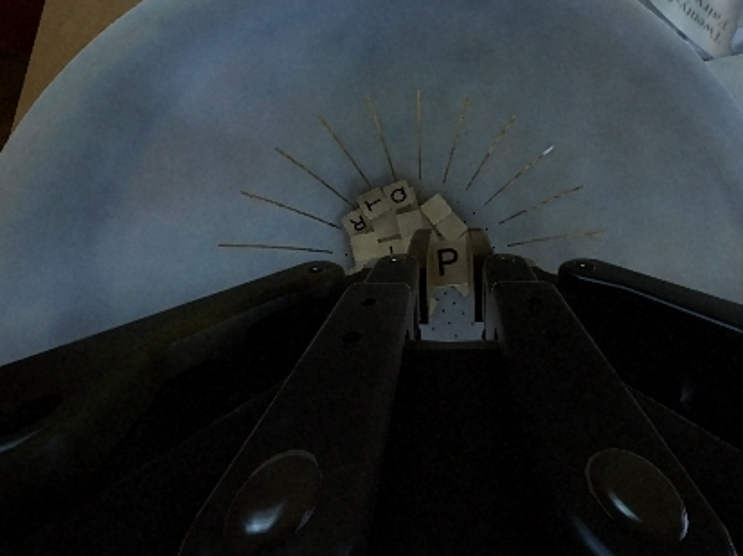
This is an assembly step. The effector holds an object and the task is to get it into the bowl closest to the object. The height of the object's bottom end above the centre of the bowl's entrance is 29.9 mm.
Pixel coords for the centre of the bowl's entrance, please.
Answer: [424, 279]
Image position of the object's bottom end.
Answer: [449, 263]
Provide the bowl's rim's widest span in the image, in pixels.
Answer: 410
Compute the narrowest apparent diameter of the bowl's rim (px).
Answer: 396
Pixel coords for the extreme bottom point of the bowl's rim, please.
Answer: [422, 499]
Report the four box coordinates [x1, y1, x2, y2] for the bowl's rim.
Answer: [212, 89, 610, 493]
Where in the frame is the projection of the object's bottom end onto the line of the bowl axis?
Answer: [425, 289]
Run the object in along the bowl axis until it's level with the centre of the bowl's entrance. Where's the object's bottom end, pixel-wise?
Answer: [443, 258]
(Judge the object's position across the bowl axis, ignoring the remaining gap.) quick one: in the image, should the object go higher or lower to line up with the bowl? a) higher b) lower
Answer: b
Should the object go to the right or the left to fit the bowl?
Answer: It should go to the left.
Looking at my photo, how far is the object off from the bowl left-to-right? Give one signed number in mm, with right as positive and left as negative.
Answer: +10 mm
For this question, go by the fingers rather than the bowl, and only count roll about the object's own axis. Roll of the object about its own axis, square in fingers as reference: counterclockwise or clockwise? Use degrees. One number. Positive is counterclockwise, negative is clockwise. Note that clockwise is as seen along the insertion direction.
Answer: 8
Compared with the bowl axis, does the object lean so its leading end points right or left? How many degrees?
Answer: Can't tell exactly from this view: probably between 29 deg left and 18 deg right. I'd look again from closer, or from another side.
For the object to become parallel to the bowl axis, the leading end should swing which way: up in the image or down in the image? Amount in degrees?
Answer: Can't tell exactly from this view: probably between 44 deg up and 3 deg down. A closer look or another angle would help.
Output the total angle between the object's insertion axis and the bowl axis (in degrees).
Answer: 16
